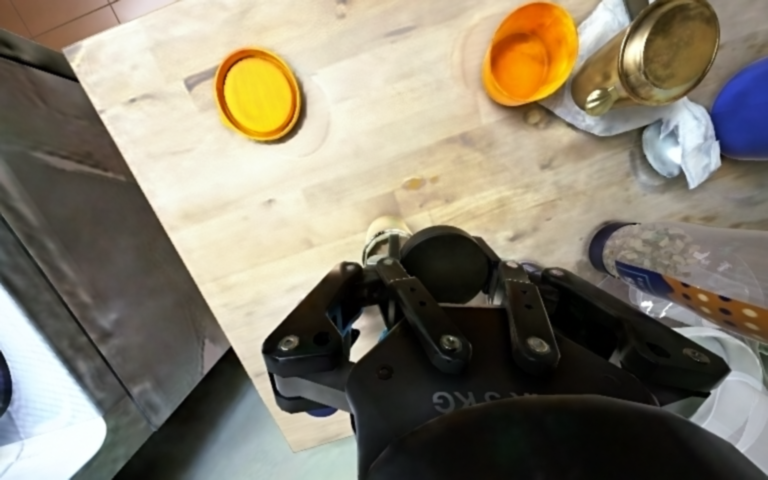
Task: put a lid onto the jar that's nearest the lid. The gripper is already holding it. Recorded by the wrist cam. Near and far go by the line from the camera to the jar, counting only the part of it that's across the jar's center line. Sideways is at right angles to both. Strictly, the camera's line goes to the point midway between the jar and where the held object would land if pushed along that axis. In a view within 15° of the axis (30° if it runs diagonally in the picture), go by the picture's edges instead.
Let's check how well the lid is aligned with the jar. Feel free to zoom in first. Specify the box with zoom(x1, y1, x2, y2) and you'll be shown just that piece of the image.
zoom(300, 140, 530, 370)
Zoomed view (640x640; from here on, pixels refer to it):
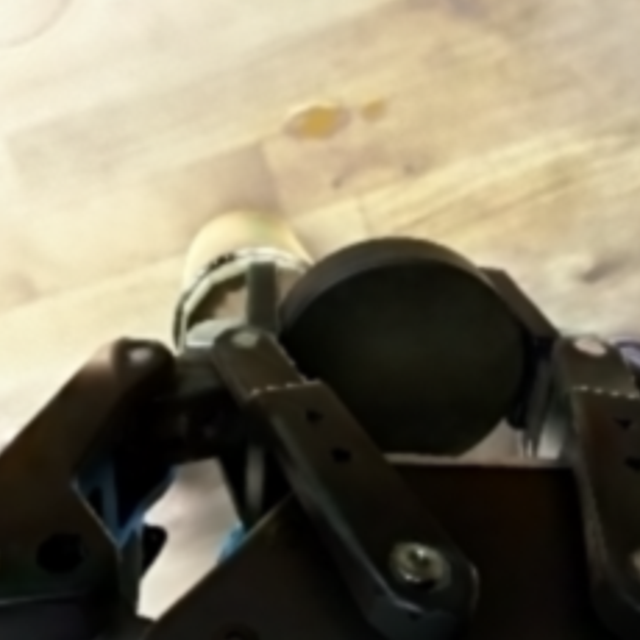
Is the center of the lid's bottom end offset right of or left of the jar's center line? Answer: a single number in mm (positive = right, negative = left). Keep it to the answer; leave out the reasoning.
27
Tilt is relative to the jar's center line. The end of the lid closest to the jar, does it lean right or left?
It leans right.
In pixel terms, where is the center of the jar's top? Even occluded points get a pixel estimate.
[261, 345]
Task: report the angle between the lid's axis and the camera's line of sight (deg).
30
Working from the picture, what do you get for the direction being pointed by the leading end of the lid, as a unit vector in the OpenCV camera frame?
[0.04, -0.38, 0.92]
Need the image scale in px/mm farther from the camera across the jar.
3.6
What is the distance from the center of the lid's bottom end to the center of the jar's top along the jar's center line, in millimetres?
29
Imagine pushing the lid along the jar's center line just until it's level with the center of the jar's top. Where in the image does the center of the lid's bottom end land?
[359, 307]
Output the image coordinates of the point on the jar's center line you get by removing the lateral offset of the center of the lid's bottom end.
[268, 389]
